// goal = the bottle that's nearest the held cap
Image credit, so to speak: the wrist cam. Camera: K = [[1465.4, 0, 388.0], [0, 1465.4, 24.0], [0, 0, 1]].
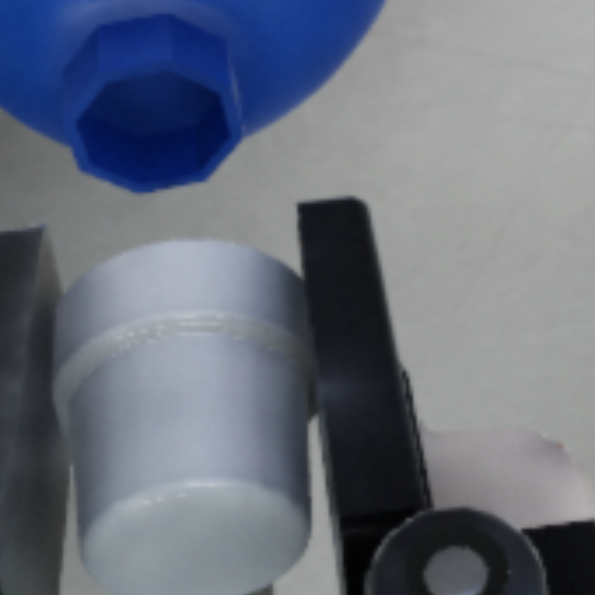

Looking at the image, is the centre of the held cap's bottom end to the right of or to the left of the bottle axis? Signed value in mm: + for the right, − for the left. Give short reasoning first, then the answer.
Leading end at (185, 323), bottle at (153, 130)
Gap along the axis ≈ 27.1 mm
Pushed straight on, it lands at (174, 129)
Its miss has a component of 20.3 px to the right
Scale that way ≈ 9.3 px/mm
Offset = 20.3 / 9.3 = 2.2 mm
Final answer: 2.2
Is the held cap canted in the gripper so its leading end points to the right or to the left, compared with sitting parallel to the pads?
Left
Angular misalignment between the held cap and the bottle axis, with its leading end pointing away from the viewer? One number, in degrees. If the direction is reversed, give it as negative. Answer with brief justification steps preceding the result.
If it were straight, the held cap would be seen about 50° from end-on
It's seen about 52° from end-on
Its rear end leans 52 - 50 = 2° away from the viewer, so its leading end points toward the viewer
Final answer: -2
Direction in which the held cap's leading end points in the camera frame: [-0.15, -0.65, 0.75]
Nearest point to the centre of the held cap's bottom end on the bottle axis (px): (161, 324)
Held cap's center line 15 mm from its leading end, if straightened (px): (192, 458)
